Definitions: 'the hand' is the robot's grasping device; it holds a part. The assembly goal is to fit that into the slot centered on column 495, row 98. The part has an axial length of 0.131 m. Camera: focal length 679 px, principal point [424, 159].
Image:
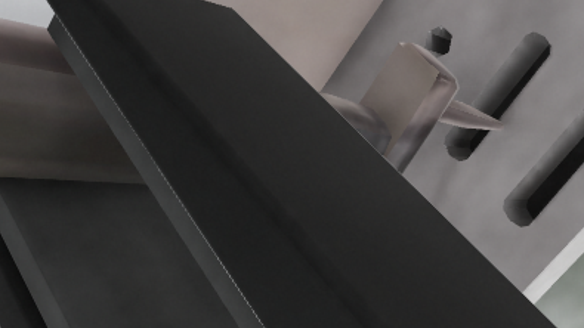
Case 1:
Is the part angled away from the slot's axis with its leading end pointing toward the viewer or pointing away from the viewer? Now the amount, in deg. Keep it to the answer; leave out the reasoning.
Toward, 4 degrees
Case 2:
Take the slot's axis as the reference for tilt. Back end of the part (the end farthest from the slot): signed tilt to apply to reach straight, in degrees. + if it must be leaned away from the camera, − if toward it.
-4°
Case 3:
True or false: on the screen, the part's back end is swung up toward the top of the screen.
True
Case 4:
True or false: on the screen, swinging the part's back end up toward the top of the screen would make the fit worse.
True
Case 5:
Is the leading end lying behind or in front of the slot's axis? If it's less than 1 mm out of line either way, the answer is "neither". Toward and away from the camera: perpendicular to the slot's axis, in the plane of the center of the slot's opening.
Behind
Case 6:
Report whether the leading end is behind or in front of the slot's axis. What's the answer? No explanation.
Behind
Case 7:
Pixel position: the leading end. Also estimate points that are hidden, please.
[463, 172]
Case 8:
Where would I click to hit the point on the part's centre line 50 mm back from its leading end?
[273, 143]
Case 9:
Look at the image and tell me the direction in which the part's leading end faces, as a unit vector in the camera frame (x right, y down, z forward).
[0.59, 0.10, 0.80]
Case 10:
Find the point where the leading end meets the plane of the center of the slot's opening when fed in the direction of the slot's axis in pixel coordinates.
[464, 172]
